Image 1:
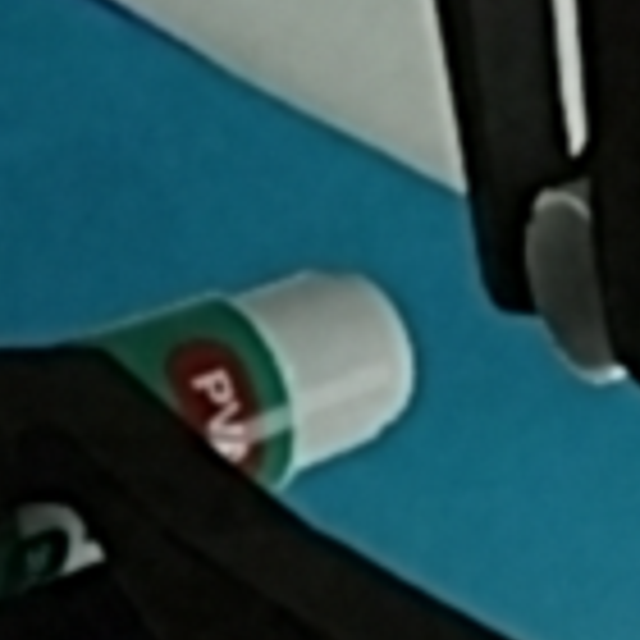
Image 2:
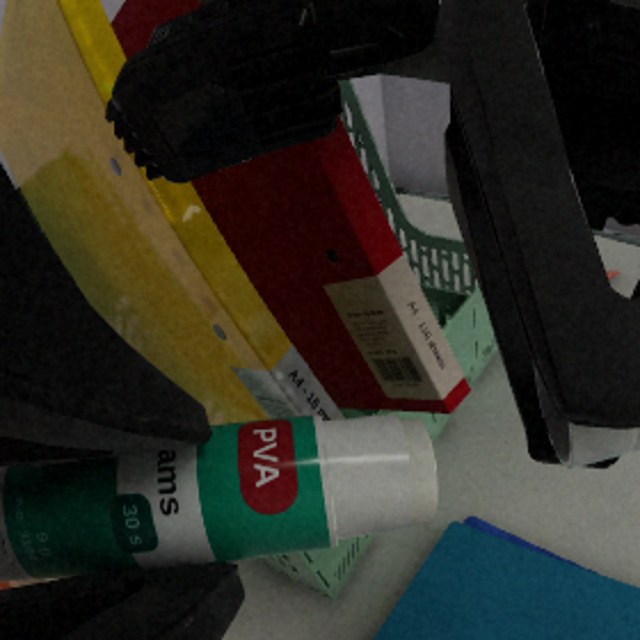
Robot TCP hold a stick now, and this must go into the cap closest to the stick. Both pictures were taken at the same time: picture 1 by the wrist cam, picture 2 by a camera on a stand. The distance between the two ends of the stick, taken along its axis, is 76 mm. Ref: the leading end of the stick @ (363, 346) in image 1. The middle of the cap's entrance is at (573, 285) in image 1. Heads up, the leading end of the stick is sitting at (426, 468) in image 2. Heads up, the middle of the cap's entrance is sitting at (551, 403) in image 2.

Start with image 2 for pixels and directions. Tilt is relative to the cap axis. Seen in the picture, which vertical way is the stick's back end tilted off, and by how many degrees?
Up, 6°
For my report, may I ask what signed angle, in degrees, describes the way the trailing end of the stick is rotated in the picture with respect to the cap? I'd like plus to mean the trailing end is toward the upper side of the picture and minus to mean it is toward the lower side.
+6°
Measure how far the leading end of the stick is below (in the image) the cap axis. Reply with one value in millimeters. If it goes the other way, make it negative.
5.0
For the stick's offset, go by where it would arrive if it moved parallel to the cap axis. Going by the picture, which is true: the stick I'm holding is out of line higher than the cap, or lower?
lower
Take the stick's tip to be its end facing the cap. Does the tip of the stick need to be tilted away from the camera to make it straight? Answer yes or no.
no
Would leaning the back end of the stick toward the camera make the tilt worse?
Yes
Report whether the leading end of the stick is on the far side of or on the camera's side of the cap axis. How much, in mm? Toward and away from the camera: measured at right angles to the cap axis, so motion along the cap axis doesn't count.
far side, 5.9 mm
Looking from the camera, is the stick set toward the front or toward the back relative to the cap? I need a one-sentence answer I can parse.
It is set toward the back.
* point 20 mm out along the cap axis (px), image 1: (390, 336)
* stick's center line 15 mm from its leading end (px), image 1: (240, 391)
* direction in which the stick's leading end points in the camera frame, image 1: [0.83, -0.23, 0.51]
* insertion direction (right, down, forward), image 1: [0.95, -0.21, 0.25]
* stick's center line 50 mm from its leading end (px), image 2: (107, 505)
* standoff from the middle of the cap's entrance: 20.1 mm
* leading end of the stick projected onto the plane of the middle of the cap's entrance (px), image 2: (552, 437)
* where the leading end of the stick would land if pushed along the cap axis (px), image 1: (541, 297)
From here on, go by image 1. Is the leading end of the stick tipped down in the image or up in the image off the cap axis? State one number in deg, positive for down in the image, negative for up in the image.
-5
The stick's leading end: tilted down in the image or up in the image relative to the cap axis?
up
